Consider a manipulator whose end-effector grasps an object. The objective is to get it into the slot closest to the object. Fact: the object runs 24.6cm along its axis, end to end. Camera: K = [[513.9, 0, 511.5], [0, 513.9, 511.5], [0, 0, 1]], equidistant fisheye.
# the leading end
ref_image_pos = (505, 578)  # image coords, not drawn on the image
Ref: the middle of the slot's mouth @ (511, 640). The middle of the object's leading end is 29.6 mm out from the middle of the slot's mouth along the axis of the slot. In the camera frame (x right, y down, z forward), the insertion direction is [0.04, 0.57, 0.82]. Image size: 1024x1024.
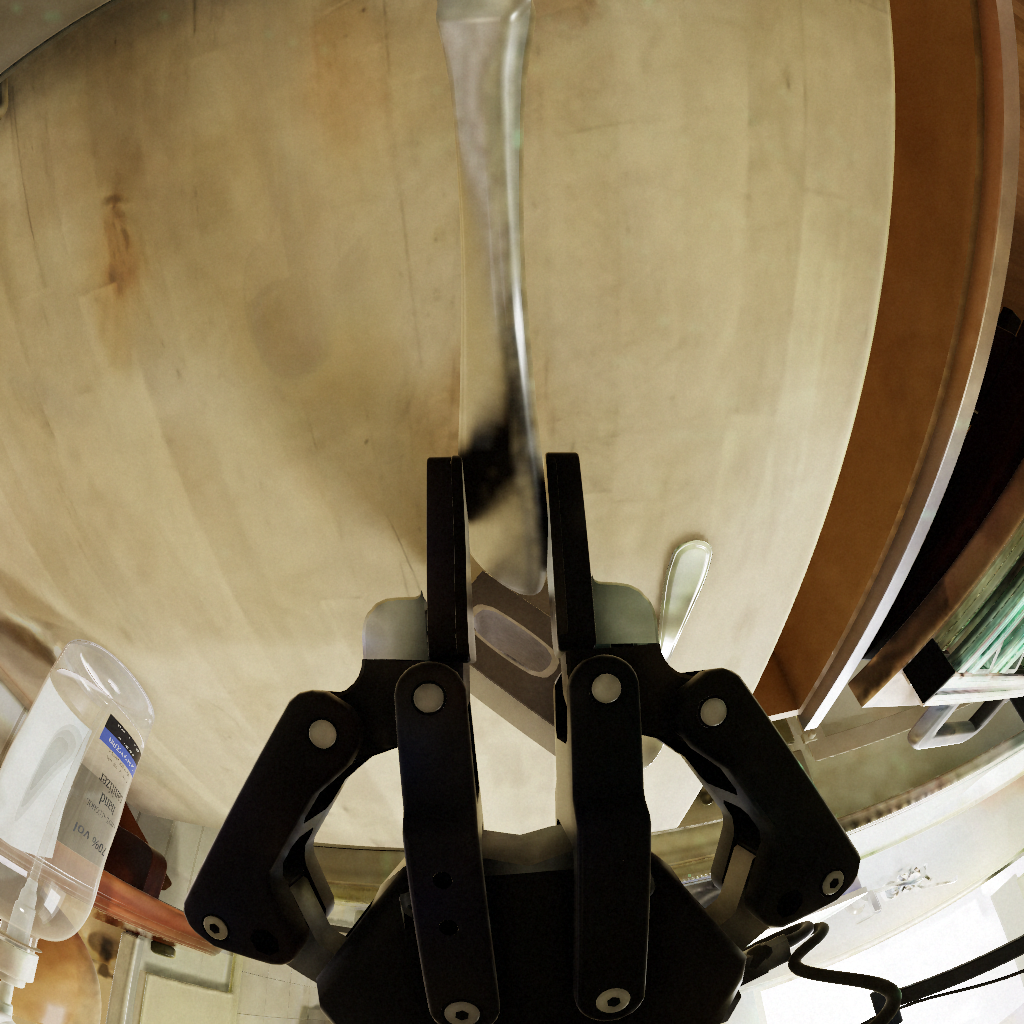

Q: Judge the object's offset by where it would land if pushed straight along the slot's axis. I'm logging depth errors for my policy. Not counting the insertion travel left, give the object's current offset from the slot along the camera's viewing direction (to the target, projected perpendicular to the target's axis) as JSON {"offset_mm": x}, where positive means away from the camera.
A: {"offset_mm": 6}

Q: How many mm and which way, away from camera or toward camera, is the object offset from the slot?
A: 6 mm away from the camera.

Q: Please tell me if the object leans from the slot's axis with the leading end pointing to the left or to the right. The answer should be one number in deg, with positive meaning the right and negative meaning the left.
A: -1

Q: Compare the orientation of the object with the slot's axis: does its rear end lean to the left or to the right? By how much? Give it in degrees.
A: right, 1°

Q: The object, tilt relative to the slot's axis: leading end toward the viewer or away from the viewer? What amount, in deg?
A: 0°

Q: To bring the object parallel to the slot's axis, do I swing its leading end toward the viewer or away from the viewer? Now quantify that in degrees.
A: 0°

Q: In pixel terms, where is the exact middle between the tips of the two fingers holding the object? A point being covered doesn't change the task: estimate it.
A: (502, 475)

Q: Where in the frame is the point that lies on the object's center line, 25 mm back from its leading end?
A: (502, 524)

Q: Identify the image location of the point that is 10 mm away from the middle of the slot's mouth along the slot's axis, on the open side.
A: (510, 627)

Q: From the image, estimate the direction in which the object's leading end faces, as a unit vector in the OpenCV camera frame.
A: [0.02, 0.57, 0.82]

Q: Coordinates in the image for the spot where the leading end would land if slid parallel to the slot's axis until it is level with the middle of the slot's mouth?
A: (510, 622)
